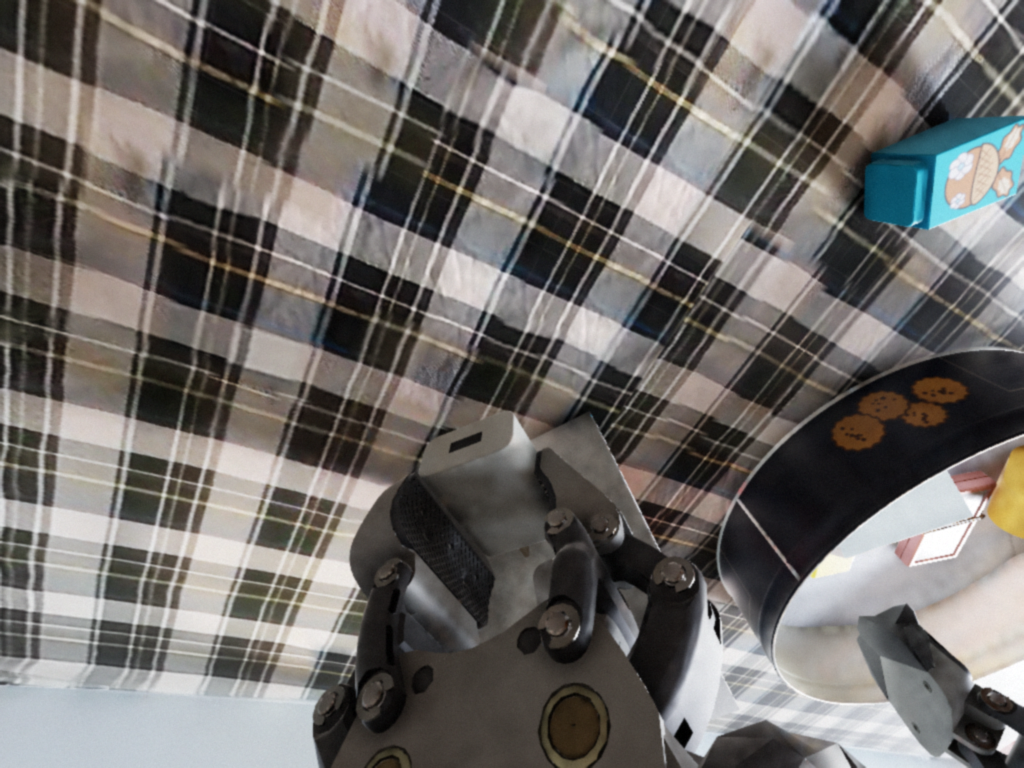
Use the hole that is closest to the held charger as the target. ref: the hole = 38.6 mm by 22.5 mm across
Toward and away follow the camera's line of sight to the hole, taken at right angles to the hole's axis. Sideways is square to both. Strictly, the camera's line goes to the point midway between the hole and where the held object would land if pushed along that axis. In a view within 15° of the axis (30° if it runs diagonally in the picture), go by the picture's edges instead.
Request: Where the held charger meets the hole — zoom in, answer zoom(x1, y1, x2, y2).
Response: zoom(400, 430, 700, 730)
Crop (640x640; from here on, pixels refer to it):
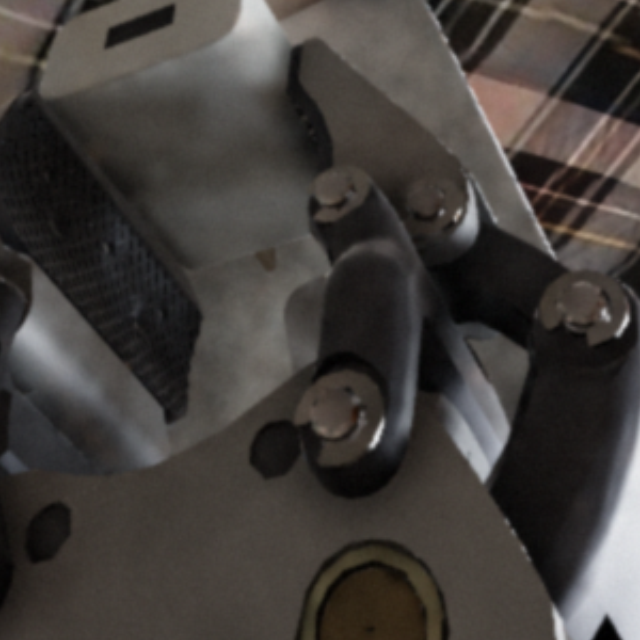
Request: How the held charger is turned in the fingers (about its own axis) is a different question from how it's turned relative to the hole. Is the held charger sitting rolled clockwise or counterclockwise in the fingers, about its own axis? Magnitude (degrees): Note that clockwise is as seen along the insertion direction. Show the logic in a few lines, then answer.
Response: Across its leading end, its midline runs from (269, 262) to (335, 243)
Square in the fingers, that would run from (270, 266) to (334, 239)
So it's rolled about 7° clockwise
Final answer: 7° clockwise
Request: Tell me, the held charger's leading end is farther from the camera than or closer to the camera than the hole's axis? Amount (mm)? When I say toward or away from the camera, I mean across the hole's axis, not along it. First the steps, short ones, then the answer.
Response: Leading end at (302, 252), hole at (383, 304)
Gap along the axis ≈ 3.1 mm
Pushed straight in, it lands at (308, 261)
Its miss has a component of 80.6 px farther from the camera
Scale that way ≈ 4.35 px/mm
Offset = 80.6 / 4.35 = 18.5 mm
Final answer: 18.5 mm farther
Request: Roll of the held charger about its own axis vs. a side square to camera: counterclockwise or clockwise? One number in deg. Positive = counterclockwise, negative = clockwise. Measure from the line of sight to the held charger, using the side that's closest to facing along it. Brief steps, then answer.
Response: Across its leading end, its midline runs from (269, 262) to (335, 243)
Square to the camera, that would run from (273, 275) to (330, 230)
So it's rolled about 28° clockwise
Final answer: -28
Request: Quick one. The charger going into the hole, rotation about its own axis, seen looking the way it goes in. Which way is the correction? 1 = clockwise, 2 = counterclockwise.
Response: 2
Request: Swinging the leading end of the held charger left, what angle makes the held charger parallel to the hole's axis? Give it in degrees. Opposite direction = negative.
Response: -1
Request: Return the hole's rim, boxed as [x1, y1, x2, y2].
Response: [279, 213, 503, 404]
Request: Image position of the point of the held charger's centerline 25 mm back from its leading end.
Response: (245, 173)
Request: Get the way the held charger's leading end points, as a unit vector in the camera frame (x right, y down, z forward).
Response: [0.45, 0.76, 0.47]
